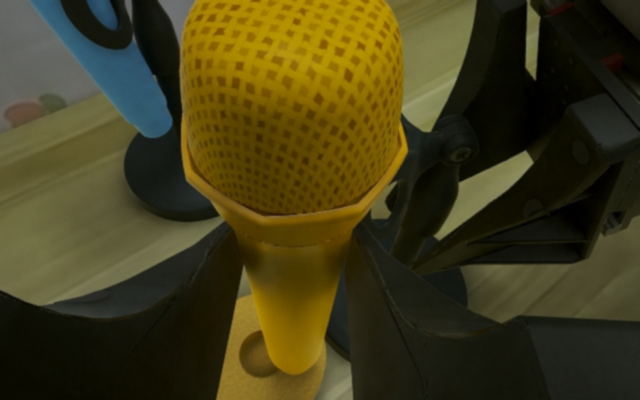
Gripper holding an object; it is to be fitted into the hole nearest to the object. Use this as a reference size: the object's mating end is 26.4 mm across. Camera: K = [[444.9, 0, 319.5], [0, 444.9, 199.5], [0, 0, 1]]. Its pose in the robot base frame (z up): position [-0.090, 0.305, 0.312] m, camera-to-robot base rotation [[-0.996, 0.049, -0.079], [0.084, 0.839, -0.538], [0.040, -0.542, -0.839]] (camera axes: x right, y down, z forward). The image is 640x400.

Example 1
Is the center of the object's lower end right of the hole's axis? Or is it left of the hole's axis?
Right

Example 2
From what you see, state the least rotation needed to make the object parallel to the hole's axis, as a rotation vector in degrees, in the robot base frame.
[0, 0, 0]

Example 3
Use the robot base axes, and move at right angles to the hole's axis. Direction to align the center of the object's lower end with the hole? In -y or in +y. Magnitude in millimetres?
-y, 4 mm

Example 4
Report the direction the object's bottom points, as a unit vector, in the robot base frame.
[0.01, 0.00, -1.00]

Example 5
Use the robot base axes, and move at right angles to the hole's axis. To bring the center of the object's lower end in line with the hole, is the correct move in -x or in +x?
+x

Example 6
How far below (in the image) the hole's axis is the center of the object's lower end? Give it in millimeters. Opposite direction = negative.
3

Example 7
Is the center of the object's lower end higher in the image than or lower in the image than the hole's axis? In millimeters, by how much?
Lower, 3 mm

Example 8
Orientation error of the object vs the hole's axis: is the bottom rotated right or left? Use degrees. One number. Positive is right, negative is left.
0

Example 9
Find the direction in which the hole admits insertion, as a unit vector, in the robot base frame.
[0.00, 0.00, -1.00]
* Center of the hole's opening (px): (262, 353)
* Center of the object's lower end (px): (294, 353)
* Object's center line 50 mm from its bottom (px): (294, 328)
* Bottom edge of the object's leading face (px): (293, 374)
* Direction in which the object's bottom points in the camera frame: [-0.05, 0.54, 0.84]
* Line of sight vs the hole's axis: 15°
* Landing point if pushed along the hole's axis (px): (294, 358)
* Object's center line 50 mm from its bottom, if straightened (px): (293, 328)
